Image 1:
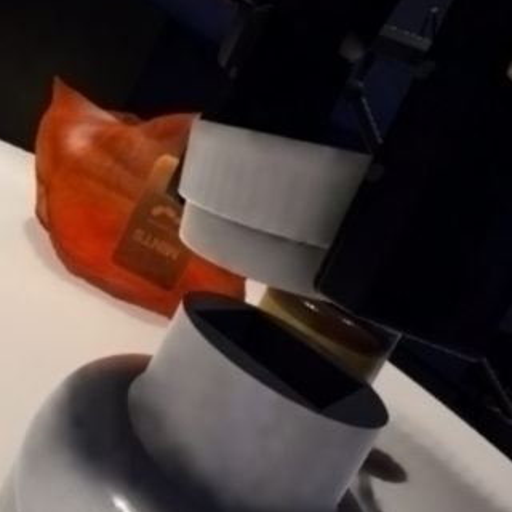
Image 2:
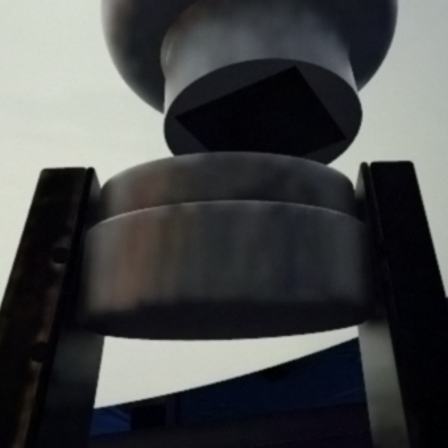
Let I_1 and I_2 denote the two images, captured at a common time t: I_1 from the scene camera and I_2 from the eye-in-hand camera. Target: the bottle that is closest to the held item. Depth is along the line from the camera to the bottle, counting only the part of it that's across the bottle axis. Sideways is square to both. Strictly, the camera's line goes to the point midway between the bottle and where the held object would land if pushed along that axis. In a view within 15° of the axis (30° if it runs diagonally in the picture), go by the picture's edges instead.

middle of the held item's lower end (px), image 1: (296, 256)
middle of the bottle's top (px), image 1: (281, 348)
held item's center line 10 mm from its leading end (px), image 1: (313, 193)
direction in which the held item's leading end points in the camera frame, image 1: [-0.20, 0.96, 0.20]
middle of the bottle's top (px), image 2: (264, 129)
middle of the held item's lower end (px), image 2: (229, 199)
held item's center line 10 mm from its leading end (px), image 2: (229, 269)
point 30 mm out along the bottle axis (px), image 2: (285, 316)
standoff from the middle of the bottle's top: 12.3 mm
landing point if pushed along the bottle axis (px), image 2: (225, 132)
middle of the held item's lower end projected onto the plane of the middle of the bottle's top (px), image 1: (258, 326)
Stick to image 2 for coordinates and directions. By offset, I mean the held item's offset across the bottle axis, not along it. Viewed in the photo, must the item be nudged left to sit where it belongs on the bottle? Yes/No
No
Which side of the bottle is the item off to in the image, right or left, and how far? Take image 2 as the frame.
Left, 6.2 mm
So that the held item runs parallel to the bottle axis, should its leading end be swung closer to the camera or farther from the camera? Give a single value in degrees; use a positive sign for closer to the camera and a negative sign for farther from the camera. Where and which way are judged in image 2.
-14
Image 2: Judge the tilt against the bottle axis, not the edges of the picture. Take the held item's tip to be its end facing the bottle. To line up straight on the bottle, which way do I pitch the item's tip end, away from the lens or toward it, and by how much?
Away from the lens, 14°
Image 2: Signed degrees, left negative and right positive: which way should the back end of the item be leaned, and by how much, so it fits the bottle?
+4°
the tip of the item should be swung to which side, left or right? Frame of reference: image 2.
left
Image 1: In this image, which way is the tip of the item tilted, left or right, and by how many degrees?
Right, 13 degrees
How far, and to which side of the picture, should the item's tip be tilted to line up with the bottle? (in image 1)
13° to the left
